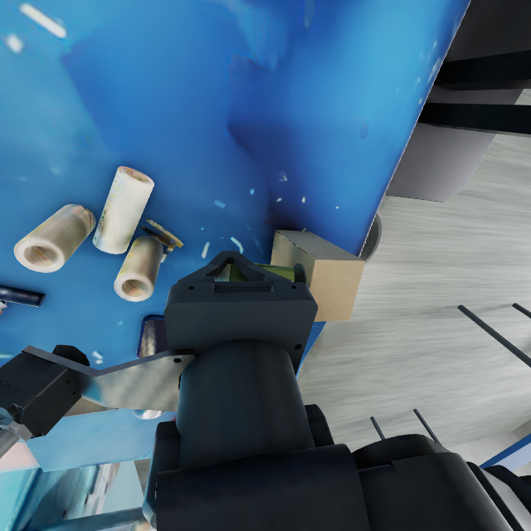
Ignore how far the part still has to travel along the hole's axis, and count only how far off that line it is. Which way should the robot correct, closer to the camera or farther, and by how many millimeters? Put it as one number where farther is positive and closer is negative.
-6.9 mm
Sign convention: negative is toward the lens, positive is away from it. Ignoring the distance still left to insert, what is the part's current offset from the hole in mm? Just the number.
6.9
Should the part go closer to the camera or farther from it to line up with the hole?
Closer
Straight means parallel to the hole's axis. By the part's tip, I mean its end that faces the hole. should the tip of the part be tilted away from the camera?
yes
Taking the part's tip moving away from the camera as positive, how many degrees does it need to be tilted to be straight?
13°
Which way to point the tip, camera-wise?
Away from the camera.
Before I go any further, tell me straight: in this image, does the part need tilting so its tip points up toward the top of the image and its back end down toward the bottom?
Yes
